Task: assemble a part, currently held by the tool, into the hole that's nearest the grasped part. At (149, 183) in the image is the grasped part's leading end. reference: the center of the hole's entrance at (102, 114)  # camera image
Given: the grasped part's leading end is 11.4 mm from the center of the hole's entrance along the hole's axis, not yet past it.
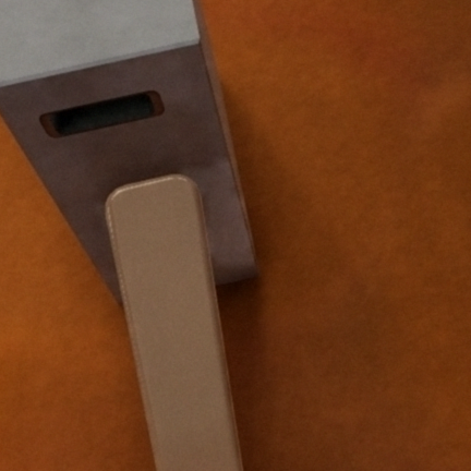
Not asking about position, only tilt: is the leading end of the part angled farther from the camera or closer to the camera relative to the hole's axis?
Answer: closer
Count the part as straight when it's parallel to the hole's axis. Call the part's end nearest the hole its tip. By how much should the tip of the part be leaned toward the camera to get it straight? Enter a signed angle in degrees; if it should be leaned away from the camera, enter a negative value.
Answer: -3°
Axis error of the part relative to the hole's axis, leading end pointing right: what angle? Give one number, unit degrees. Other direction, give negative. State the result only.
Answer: -1
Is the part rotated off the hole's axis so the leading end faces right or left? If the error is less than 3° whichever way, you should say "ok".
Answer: ok
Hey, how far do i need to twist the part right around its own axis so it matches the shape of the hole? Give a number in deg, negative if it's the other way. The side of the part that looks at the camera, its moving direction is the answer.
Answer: 0
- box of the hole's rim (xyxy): [47, 92, 156, 135]
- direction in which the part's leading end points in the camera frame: [-0.21, -0.89, 0.40]
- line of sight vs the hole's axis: 51°
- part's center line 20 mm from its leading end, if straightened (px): (171, 328)
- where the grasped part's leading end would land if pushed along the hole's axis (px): (138, 111)
